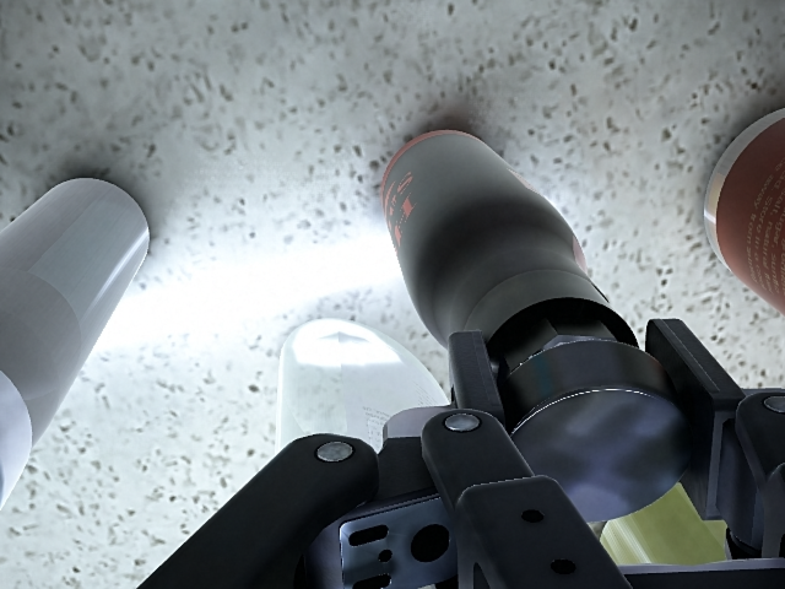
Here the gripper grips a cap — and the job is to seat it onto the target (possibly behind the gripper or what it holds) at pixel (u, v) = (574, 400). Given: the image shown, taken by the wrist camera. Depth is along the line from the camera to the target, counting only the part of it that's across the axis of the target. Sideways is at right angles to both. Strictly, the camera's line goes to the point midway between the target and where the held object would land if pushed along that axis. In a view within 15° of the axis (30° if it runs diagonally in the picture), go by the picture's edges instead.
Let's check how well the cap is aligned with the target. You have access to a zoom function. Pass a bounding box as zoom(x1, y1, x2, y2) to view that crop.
zoom(480, 230, 770, 520)
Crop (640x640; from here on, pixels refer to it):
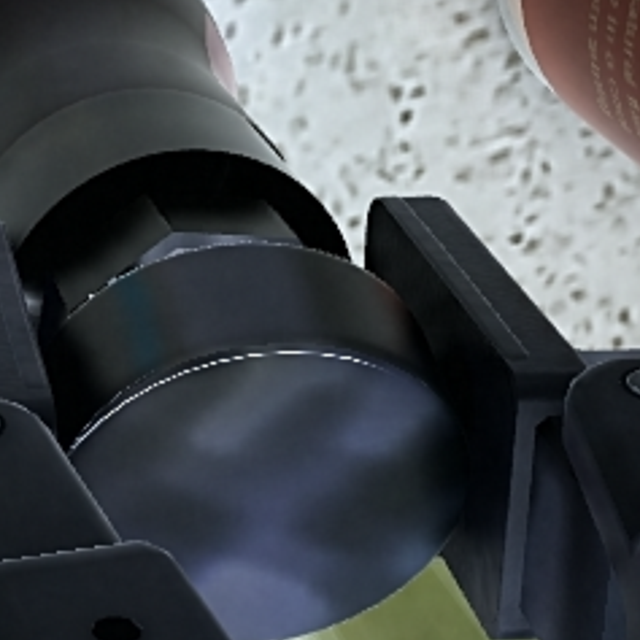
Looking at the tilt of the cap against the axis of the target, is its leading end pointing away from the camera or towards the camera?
Towards
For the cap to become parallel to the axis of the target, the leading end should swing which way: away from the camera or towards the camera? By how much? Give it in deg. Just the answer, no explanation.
Away, 10 degrees
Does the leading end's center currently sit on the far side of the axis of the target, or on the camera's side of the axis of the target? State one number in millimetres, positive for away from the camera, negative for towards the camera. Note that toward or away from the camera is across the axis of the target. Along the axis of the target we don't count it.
-0.2
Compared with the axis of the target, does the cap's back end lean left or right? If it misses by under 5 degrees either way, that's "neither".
Left
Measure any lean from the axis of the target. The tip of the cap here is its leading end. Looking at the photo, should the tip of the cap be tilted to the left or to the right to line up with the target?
To the left.
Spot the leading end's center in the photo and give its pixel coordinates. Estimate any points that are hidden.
(224, 395)
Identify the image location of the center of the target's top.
(209, 375)
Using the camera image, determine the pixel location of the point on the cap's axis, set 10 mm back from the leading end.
(250, 484)
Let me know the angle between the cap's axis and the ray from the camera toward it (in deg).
44 degrees
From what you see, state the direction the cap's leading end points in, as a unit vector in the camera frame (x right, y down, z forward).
[-0.02, -0.57, 0.82]
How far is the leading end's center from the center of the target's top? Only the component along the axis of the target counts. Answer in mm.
3.9 mm
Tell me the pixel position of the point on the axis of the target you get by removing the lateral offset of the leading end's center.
(223, 398)
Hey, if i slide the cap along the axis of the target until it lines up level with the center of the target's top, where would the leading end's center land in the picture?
(209, 373)
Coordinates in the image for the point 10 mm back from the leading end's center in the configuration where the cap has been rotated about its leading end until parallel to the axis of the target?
(263, 458)
